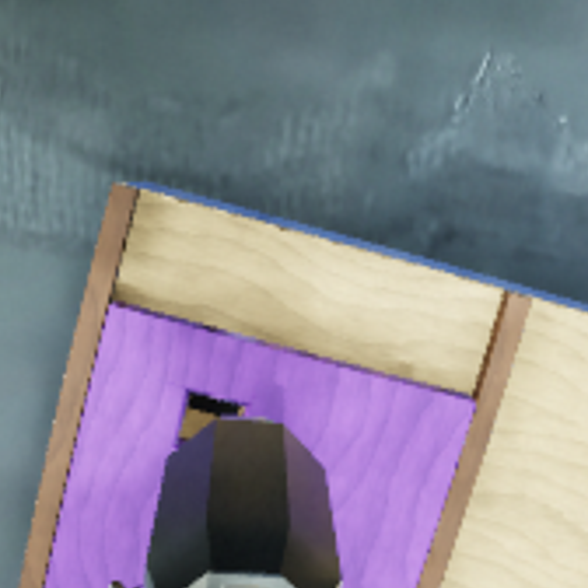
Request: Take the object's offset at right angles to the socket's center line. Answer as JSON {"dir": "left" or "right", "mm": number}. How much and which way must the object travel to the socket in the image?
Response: {"dir": "left", "mm": 6.8}

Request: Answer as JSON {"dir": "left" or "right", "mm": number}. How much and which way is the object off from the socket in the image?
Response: {"dir": "right", "mm": 6.8}

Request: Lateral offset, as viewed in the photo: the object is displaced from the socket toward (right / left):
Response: Right

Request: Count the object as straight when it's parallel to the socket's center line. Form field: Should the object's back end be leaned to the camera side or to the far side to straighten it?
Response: The back end should be leaned 8° to the camera side.

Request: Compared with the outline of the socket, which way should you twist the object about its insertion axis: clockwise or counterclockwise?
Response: Twist it clockwise.

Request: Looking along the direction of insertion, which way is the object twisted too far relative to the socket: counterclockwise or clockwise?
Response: counterclockwise

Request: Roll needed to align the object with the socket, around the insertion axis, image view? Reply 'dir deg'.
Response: cw 11
